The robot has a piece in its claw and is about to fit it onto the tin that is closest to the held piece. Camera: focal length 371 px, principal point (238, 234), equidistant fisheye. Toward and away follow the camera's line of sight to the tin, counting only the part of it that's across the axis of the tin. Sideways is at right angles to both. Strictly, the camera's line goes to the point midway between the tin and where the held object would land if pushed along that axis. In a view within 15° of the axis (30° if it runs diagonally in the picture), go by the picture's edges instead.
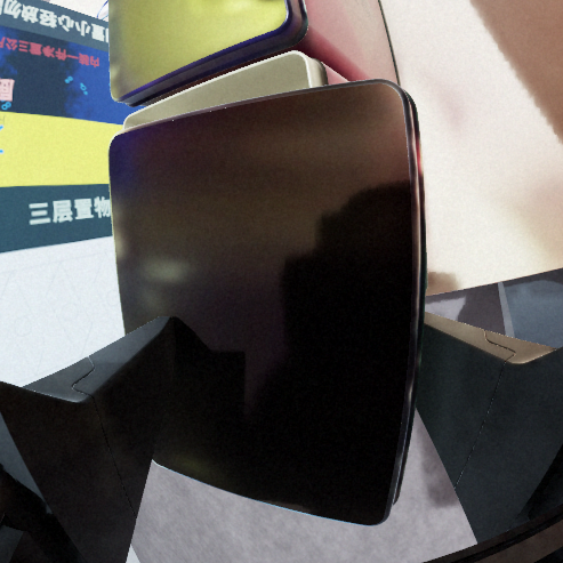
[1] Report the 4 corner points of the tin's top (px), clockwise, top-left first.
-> (120, 117), (307, 44), (343, 431), (157, 384)
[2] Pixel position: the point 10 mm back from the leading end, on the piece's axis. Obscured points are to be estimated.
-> (240, 336)
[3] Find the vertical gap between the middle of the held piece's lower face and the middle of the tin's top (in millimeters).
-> 13.1 mm
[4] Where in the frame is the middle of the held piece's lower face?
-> (256, 324)
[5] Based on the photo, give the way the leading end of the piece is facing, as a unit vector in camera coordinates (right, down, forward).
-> [0.48, -0.10, 0.87]
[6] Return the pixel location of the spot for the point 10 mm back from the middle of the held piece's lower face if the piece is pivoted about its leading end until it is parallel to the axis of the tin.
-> (236, 336)
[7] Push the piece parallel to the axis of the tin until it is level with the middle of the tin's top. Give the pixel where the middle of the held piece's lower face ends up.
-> (279, 312)
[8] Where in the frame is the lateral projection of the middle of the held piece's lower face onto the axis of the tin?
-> (187, 259)
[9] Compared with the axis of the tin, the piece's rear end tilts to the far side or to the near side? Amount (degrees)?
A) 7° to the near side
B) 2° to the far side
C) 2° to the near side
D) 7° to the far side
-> A
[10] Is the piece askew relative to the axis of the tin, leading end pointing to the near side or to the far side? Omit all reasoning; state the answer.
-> far side
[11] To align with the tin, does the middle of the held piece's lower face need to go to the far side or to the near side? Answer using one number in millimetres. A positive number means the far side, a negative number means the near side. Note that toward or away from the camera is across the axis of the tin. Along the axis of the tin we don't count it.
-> 17.0
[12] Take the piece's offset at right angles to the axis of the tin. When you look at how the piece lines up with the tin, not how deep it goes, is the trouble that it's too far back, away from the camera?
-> No
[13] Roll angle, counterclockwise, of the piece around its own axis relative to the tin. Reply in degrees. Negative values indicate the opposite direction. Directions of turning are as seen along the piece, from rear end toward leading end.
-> -3
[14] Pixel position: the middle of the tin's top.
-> (213, 253)
